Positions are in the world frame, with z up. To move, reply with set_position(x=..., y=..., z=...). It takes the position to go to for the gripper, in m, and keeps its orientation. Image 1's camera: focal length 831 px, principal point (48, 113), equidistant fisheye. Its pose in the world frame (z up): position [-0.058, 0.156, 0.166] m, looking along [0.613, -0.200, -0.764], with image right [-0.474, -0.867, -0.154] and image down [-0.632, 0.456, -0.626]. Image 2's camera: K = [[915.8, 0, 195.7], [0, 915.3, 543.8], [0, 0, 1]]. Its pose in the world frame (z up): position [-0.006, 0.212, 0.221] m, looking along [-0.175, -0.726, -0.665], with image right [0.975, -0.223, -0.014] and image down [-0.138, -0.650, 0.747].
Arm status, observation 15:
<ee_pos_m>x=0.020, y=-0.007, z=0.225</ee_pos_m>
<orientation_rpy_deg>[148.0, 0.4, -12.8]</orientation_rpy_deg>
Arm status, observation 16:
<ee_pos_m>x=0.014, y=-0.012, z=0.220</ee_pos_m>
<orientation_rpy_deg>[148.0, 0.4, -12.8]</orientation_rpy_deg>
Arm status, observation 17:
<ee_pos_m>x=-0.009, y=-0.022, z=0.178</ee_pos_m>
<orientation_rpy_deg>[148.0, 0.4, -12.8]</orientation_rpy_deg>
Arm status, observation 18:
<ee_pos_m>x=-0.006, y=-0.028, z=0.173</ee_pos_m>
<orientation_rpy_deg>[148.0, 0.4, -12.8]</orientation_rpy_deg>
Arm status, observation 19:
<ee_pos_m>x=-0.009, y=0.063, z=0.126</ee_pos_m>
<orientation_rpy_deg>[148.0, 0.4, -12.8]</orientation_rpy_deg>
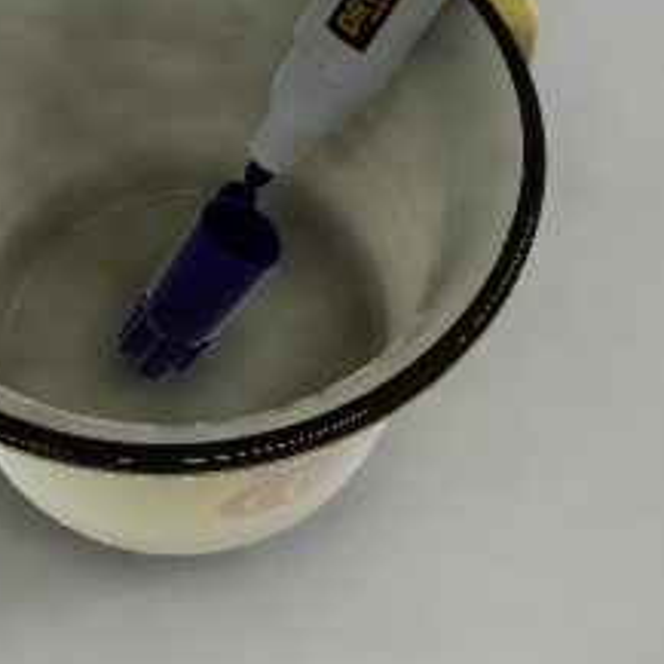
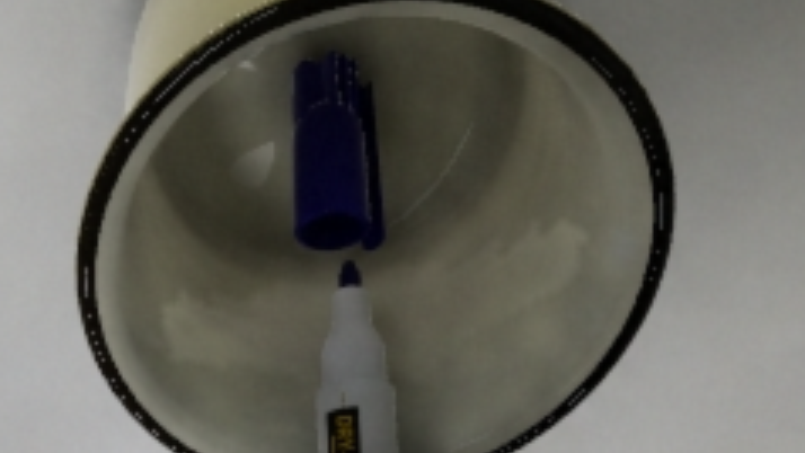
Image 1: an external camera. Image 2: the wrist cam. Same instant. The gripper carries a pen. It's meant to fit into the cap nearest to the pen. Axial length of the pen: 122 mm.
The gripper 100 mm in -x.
set_position(x=-0.109, y=0.063, z=0.126)
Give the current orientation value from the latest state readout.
[148.0, 0.4, -12.8]
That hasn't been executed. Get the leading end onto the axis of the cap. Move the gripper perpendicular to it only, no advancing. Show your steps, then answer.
Now at x=-0.009, y=0.063, z=0.126
Move by x=-0.003, y=-0.001, z=-0.001
x: -0.009 - 0.003 = -0.012
y: 0.063 - 0.001 = 0.062
z: 0.126 - 0.001 = 0.125
=> set_position(x=-0.012, y=0.062, z=0.125)
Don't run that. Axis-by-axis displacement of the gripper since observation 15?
x=-0.029, y=0.070, z=-0.099
